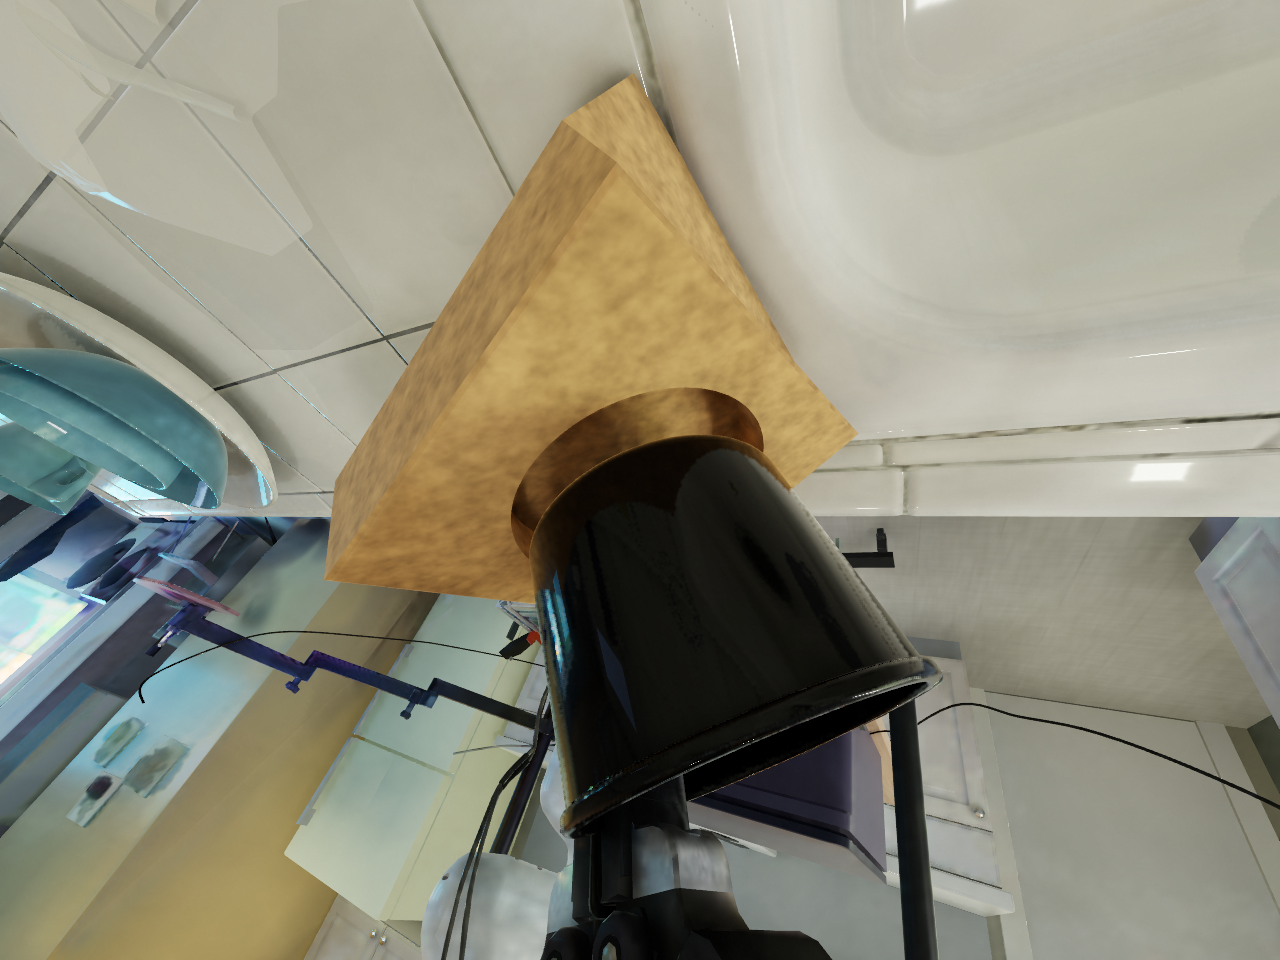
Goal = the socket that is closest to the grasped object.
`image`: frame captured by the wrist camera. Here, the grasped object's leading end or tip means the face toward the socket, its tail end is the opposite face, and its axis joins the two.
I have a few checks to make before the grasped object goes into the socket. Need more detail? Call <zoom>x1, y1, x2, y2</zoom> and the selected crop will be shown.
<zoom>310, 210, 970, 870</zoom>
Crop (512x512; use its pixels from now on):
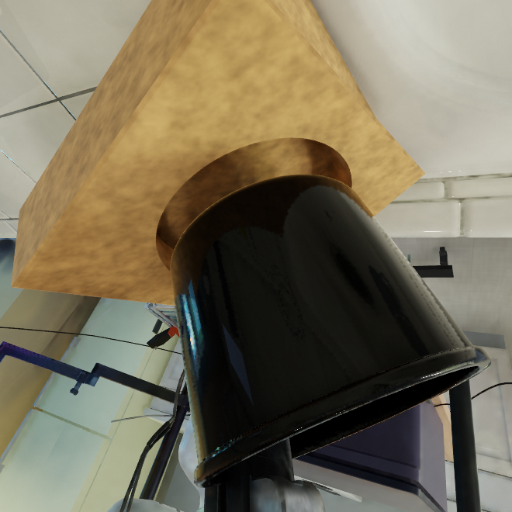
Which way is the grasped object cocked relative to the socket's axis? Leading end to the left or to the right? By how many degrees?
right, 3°
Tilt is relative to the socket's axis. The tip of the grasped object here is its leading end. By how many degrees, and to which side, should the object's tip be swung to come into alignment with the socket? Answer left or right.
3 degrees, left
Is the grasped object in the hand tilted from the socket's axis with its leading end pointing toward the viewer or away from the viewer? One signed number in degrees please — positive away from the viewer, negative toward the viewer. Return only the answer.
-1
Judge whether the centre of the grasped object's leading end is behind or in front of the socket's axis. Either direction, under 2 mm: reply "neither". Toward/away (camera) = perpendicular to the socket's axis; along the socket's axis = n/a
neither
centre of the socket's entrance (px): x=260, y=224
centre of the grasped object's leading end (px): x=267, y=241
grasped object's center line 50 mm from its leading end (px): x=327, y=384
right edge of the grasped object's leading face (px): x=351, y=203
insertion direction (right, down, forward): [-0.35, -0.70, 0.63]
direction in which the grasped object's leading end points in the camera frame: [-0.31, -0.72, 0.62]
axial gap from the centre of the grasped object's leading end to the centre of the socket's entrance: 8.0 mm
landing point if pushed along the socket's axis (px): x=259, y=225
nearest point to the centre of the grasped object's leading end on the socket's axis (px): x=268, y=240
